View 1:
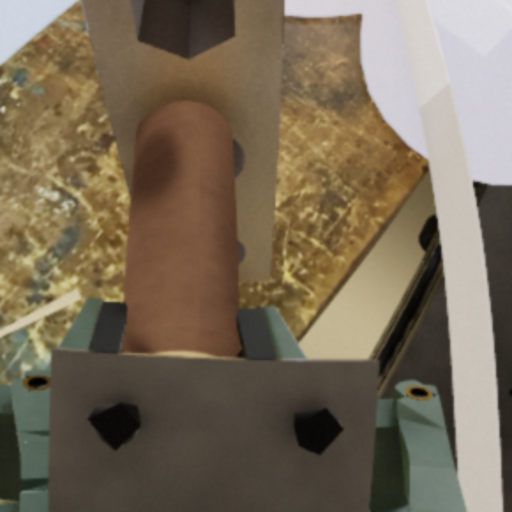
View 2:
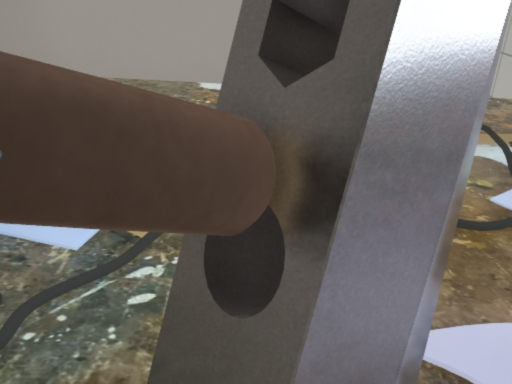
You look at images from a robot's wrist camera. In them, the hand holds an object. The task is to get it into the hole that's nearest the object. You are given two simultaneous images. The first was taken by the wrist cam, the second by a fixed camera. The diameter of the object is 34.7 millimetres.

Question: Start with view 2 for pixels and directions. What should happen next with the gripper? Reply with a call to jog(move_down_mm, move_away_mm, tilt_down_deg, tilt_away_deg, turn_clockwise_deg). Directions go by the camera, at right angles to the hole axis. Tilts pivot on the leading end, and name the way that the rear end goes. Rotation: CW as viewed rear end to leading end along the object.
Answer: jog(23.1, 1.0, -2, 1, 0)
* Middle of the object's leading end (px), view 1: (184, 129)
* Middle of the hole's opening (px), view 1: (199, 160)
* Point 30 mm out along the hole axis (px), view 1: (197, 222)
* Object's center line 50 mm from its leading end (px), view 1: (182, 248)
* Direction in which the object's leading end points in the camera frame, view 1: [-0.01, -0.82, 0.57]
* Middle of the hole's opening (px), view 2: (240, 255)
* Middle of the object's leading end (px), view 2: (239, 177)
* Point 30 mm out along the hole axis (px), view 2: (154, 250)
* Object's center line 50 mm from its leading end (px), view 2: (74, 150)
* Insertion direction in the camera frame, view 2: [0.73, 0.13, 0.67]
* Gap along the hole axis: 5.0 mm
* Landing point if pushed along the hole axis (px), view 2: (252, 179)
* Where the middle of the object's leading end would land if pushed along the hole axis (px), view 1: (185, 120)

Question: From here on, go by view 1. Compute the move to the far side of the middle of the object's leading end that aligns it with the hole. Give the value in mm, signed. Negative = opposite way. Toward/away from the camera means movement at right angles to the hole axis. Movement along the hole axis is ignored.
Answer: +22.3

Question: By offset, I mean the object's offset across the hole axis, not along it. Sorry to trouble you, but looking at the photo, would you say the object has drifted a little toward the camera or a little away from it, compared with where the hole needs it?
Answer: toward
